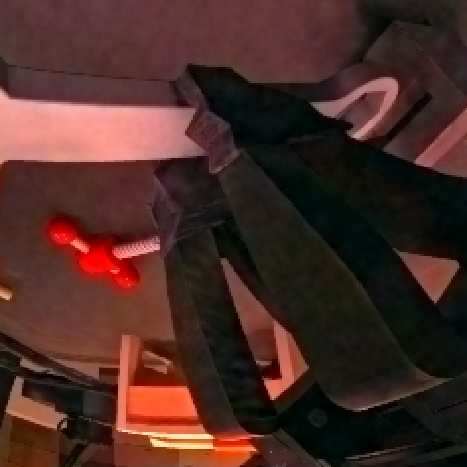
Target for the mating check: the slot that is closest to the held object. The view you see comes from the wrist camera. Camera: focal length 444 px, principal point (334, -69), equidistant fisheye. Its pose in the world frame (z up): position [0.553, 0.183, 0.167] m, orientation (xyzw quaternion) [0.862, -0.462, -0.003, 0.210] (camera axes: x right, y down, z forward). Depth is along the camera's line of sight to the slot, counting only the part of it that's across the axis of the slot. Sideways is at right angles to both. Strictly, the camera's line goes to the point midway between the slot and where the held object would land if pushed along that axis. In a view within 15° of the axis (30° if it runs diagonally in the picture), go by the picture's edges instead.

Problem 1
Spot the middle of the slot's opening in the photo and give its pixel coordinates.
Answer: (392, 121)

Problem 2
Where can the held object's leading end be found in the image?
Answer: (379, 104)

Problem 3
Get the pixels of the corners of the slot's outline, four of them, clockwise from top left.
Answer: (415, 77), (433, 97), (370, 161), (355, 142)

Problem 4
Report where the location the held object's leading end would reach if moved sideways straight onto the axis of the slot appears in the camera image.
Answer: (382, 123)

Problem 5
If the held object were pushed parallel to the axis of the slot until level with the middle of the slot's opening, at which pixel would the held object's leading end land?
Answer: (389, 102)

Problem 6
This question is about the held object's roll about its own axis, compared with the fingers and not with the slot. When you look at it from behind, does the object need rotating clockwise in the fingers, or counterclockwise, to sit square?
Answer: clockwise

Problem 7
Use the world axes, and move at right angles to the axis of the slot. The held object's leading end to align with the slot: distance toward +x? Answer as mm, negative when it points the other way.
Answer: -4.2

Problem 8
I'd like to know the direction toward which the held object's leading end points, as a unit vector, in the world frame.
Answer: [0.04, -0.89, -0.46]

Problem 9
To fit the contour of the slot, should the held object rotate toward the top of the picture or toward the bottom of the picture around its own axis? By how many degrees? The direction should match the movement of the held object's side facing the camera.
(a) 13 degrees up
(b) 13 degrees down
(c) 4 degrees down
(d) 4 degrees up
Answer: c

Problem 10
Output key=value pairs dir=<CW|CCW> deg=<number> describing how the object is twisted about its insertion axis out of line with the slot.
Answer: dir=CCW deg=4

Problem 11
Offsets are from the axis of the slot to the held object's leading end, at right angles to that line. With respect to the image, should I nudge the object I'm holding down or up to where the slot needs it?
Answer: down

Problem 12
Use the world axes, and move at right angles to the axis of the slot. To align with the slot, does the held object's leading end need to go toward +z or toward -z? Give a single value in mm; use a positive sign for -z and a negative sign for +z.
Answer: -5.6

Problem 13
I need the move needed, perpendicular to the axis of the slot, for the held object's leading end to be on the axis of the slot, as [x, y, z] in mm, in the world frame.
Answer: [-4.2, -3.1, 5.6]

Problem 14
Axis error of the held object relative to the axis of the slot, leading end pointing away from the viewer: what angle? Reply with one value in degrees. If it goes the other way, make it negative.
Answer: -3

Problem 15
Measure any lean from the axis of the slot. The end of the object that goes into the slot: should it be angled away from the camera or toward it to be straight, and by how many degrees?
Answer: Away from the camera, 3°
